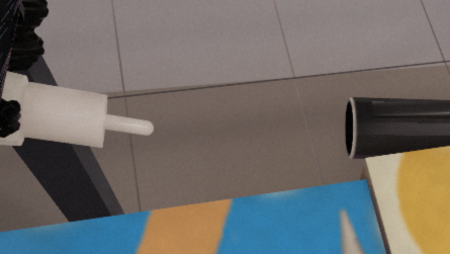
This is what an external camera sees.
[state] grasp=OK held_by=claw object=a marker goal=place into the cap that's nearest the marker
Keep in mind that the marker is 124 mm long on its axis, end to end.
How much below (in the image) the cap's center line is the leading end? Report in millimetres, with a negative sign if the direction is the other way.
+0.4
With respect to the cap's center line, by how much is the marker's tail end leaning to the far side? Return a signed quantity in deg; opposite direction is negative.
-12
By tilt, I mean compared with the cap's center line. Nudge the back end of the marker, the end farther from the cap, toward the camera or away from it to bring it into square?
Away from it
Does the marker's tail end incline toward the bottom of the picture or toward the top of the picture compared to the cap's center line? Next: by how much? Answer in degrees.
9° up
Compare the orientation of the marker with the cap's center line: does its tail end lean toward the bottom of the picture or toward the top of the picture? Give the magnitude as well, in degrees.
9° up
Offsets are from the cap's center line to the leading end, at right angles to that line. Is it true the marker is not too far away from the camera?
Yes
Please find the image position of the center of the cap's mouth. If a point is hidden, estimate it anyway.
(349, 128)
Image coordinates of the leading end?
(153, 129)
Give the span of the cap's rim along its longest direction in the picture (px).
52
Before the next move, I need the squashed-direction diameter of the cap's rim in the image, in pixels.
8
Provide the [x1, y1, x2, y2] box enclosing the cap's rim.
[345, 101, 353, 154]
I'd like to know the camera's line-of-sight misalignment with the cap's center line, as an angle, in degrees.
81
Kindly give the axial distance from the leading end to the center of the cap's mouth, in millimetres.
30.2
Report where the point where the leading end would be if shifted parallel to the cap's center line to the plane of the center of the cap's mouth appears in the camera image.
(357, 130)
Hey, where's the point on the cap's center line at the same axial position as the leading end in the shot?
(163, 126)
